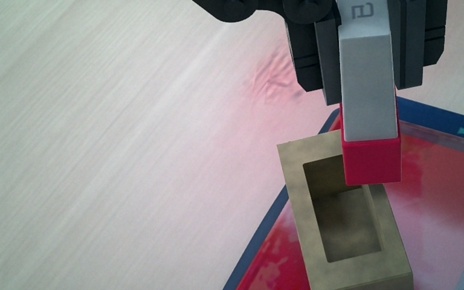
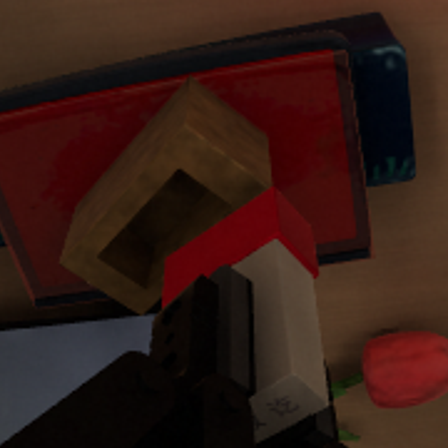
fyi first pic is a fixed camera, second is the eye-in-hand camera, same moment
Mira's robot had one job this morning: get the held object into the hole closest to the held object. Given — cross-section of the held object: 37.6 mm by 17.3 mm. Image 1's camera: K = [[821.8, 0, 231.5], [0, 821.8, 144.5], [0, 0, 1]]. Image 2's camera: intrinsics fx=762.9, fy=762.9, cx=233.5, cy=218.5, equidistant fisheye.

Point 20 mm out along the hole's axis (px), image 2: (157, 275)
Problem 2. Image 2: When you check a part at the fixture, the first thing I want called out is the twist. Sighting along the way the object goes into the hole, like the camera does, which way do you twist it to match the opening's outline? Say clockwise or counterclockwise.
counterclockwise
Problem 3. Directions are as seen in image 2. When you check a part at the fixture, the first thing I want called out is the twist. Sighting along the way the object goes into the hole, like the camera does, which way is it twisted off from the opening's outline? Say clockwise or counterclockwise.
clockwise
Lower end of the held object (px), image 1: (370, 137)
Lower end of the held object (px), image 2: (237, 242)
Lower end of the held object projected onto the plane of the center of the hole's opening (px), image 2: (236, 222)
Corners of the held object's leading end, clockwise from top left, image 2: (164, 257), (273, 184), (312, 226), (204, 294)
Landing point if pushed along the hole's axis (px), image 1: (372, 155)
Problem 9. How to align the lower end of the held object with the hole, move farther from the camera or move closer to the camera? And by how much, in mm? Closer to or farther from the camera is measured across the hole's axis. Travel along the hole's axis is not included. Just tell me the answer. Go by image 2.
Farther, 4.9 mm
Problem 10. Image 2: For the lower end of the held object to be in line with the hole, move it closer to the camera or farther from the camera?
Farther
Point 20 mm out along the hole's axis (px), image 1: (337, 169)
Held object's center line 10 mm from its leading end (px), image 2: (238, 265)
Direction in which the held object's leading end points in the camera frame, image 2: [-0.02, -0.57, 0.82]
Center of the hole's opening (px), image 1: (343, 204)
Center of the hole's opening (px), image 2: (162, 232)
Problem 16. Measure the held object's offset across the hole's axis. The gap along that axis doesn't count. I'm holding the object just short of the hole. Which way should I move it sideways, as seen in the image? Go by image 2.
Left.
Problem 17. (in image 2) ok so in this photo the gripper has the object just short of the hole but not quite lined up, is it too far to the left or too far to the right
too far to the right
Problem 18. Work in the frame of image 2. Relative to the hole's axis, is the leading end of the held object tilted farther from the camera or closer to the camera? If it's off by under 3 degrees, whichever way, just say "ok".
ok
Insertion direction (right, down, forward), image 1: [0.19, 0.60, 0.78]
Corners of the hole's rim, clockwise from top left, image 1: (302, 163), (357, 150), (388, 249), (327, 263)
